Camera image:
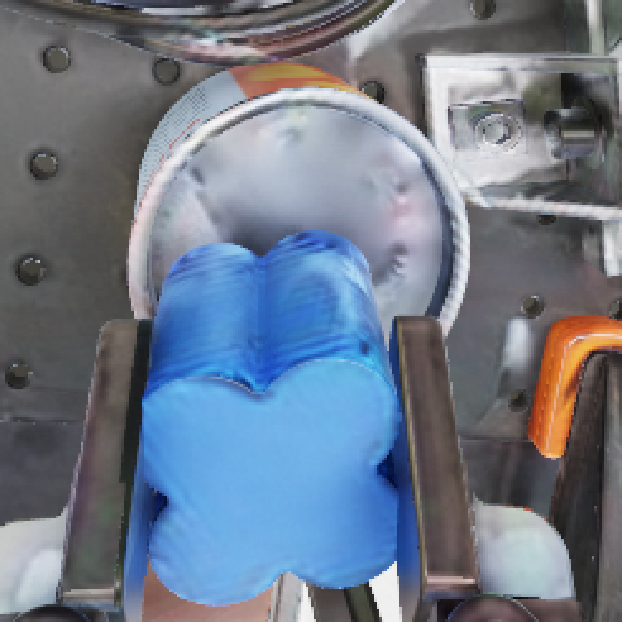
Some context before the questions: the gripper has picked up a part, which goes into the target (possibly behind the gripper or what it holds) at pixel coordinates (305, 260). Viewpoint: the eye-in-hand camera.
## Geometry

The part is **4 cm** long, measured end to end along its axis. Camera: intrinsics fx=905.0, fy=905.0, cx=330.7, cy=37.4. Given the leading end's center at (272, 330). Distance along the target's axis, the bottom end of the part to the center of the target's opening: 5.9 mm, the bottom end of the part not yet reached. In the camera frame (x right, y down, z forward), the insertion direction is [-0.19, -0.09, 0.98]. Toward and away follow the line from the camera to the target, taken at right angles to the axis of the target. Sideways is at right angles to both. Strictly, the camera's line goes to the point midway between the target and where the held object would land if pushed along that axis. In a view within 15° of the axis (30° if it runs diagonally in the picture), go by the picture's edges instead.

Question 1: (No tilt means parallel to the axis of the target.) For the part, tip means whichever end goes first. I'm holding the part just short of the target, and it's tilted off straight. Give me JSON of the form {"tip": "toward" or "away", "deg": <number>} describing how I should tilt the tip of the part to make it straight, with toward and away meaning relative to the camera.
{"tip": "away", "deg": 5}
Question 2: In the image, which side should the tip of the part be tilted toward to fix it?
Left
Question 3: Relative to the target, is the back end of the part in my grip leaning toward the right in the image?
No
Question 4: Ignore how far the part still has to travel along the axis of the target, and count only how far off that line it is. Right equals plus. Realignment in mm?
10 mm
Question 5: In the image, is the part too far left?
Yes
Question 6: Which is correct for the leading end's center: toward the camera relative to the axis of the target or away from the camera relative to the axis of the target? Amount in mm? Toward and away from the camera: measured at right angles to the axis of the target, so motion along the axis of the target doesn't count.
Away, 7 mm
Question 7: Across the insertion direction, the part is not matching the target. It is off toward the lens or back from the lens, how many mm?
Back from the lens, 7 mm.
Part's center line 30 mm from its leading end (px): (272, 438)
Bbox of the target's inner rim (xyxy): [149, 108, 451, 409]
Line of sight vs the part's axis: 30 deg
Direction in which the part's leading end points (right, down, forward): [-0.07, -0.22, 0.97]
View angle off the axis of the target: 21 deg
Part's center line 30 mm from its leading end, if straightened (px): (297, 412)
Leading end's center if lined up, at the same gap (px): (310, 270)
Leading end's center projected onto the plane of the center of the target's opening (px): (268, 317)
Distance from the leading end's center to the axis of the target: 13 mm
